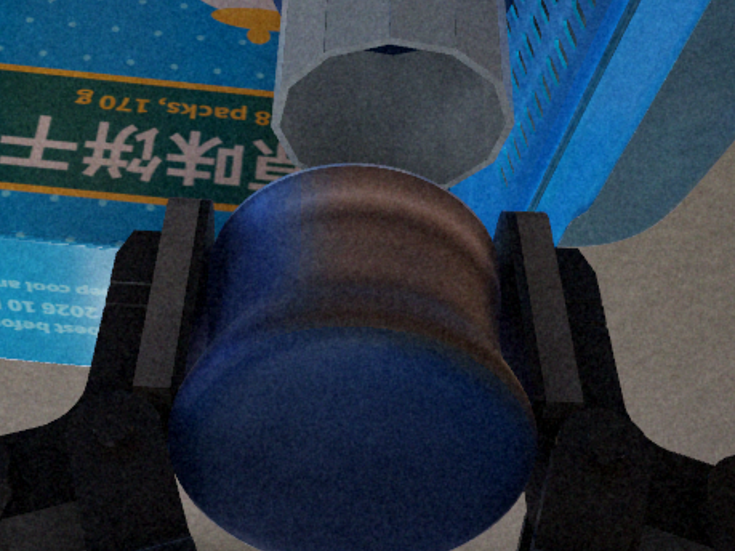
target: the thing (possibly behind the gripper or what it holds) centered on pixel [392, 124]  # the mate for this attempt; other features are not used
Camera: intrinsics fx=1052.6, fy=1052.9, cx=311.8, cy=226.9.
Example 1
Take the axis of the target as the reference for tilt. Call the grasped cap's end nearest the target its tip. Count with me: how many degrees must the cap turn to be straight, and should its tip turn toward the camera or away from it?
18 degrees, toward the camera.

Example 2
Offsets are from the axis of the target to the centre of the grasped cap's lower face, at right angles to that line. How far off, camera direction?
9.5 mm too far from the camera.

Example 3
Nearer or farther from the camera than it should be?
farther

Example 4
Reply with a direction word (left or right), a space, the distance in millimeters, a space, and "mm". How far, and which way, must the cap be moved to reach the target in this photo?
right 5.9 mm

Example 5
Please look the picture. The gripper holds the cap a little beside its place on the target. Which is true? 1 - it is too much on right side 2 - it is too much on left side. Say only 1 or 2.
2

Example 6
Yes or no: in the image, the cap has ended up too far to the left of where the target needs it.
Yes
